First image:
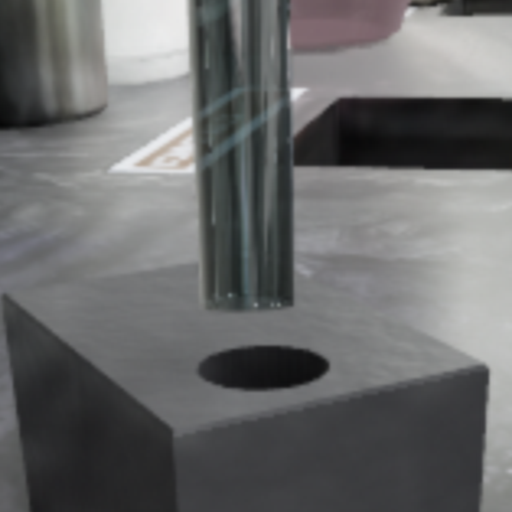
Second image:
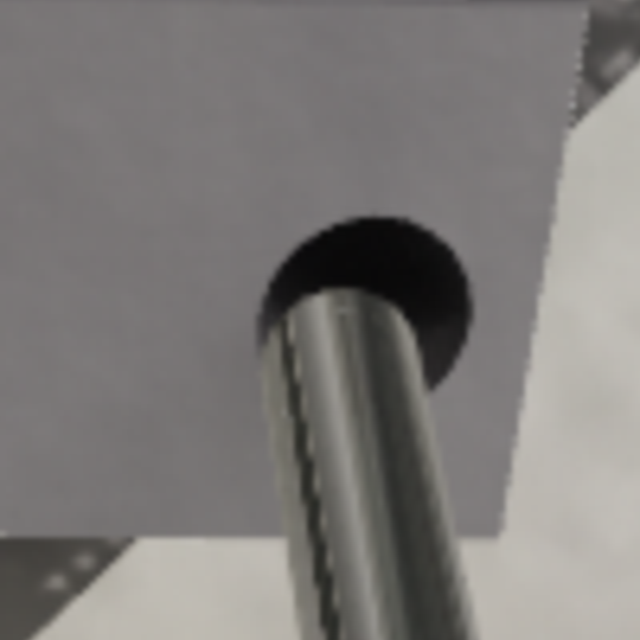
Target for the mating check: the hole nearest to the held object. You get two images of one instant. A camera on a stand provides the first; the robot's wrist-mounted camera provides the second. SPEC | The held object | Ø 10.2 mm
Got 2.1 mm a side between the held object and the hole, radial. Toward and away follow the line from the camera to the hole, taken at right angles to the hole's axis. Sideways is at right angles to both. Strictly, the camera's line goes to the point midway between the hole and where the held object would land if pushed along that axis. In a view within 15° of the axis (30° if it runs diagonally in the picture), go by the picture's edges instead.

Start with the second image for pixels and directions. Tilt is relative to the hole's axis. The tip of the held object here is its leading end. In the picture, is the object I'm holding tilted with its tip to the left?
No
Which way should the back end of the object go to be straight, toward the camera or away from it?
Away from the camera, by 6°.
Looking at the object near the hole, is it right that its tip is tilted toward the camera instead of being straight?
No
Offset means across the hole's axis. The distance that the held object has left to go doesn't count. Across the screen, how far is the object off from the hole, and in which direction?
2.6 mm to the left
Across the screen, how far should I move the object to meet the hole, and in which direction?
2.6 mm to the right
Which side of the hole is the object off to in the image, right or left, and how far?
Left, 2.6 mm
